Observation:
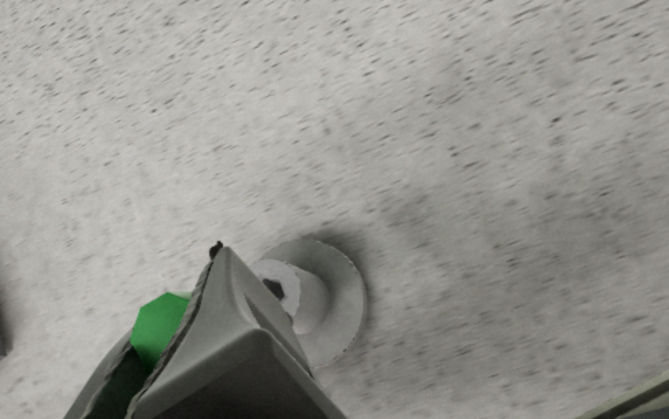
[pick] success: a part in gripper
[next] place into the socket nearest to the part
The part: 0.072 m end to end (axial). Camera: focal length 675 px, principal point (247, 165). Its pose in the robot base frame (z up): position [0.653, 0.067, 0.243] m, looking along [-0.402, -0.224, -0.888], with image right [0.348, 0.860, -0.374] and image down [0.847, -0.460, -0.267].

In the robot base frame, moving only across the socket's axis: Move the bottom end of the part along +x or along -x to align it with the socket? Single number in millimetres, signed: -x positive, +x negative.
13.8
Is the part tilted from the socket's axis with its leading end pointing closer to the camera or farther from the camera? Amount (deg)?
farther, 2°
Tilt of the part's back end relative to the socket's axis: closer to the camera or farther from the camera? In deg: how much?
closer, 2°
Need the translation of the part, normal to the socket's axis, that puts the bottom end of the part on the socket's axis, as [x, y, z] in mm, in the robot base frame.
[-13.8, -6.8, 0.0]
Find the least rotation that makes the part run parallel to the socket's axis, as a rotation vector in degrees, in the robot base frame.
[-2, -5, 0]
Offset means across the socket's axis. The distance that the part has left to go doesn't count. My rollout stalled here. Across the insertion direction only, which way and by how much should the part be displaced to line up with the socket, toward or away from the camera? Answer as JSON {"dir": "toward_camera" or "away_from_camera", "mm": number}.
{"dir": "away_from_camera", "mm": 13.7}
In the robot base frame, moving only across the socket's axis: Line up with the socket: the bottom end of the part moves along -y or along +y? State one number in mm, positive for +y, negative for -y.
-6.8
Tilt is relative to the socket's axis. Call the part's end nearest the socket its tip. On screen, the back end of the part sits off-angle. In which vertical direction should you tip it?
Up
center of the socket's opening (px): (268, 292)
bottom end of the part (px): (288, 322)
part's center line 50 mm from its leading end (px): (216, 331)
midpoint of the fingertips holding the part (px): (208, 296)
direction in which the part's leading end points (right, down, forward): [0.37, 0.17, 0.91]
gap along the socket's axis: 14.4 mm
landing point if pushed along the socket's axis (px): (303, 325)
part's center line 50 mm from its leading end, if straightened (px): (216, 308)
